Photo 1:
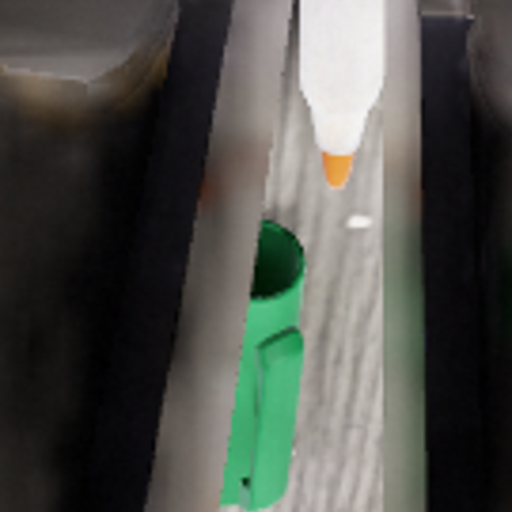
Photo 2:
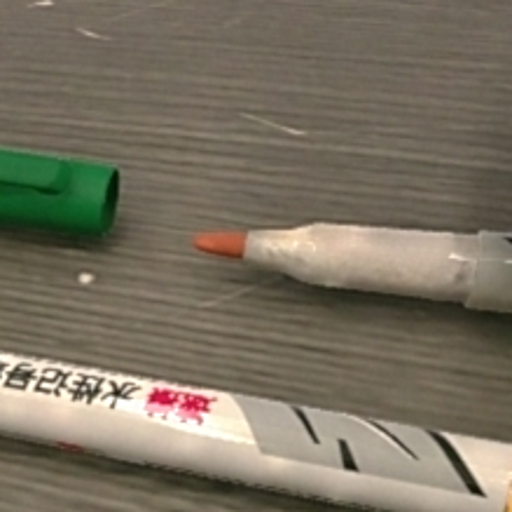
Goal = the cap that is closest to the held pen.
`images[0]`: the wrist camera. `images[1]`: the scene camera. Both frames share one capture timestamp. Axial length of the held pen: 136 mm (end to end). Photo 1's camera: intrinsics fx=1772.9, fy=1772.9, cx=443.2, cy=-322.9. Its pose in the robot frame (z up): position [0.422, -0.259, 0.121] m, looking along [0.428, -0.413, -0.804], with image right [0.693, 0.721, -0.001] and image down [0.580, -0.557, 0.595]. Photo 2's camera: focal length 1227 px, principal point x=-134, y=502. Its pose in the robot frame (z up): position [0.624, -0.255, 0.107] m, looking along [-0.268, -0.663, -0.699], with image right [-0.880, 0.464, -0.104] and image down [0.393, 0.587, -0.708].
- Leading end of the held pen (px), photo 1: x=336, y=184
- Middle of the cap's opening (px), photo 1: x=255, y=259
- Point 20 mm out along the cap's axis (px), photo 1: x=269, y=138
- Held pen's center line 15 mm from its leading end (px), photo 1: x=341, y=87
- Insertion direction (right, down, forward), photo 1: [-0.13, 0.80, 0.58]
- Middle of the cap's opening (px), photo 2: x=110, y=202
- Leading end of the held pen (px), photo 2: x=193, y=241
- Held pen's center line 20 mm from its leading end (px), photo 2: x=342, y=256
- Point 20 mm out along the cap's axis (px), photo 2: x=247, y=221
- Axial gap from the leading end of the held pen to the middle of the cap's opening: 13.9 mm
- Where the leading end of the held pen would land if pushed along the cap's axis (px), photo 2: x=97, y=227
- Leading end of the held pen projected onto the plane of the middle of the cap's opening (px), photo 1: x=323, y=266

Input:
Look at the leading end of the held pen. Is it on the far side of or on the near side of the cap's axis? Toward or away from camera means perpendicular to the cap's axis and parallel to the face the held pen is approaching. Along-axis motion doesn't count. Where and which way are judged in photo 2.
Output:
Near side

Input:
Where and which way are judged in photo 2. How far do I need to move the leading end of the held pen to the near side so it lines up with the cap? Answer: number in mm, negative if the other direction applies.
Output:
-6.2

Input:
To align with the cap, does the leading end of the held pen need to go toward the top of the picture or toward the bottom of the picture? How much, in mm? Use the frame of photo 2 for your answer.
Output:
Up, 3.8 mm

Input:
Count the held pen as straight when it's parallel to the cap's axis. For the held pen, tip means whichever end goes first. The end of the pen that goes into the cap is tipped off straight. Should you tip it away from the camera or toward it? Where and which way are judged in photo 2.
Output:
away

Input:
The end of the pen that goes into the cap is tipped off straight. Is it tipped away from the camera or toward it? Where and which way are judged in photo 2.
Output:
toward
